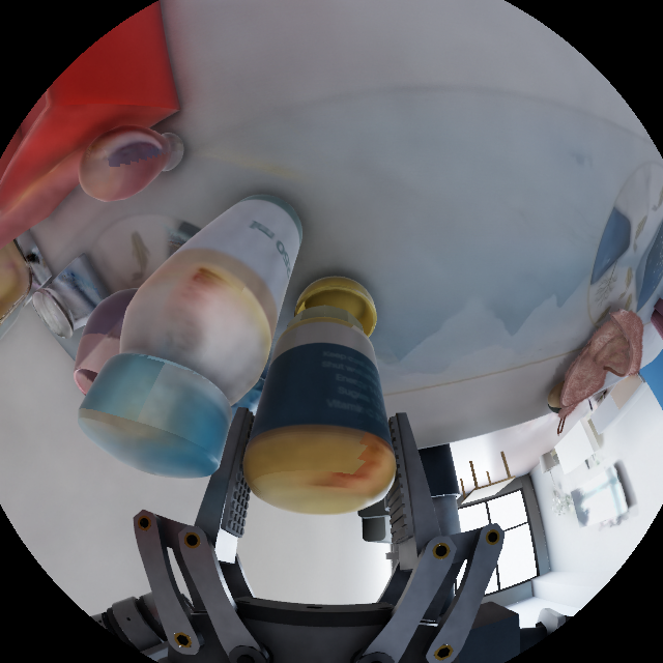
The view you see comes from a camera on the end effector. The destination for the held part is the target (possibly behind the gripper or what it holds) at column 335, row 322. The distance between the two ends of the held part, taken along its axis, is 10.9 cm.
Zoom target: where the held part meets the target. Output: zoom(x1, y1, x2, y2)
zoom(180, 240, 490, 550)
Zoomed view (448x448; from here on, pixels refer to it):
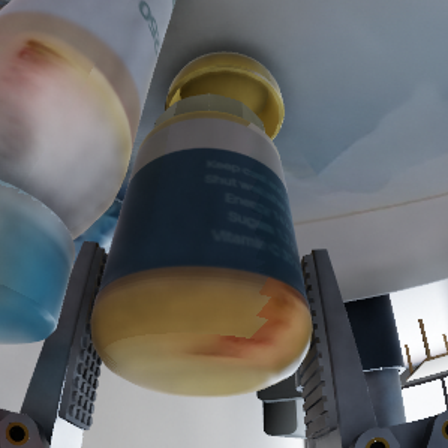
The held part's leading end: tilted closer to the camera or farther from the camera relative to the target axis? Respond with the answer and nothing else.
farther
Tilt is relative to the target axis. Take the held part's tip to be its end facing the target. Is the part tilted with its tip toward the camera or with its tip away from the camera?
It's tilted 7° with its tip away from the camera.
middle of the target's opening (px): (224, 118)
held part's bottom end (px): (209, 143)
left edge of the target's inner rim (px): (168, 116)
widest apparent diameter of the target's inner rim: 110 px
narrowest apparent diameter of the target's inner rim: 85 px
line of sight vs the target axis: 39 degrees
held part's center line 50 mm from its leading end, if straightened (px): (204, 234)
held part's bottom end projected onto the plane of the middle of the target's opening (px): (210, 118)
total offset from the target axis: 6.9 mm
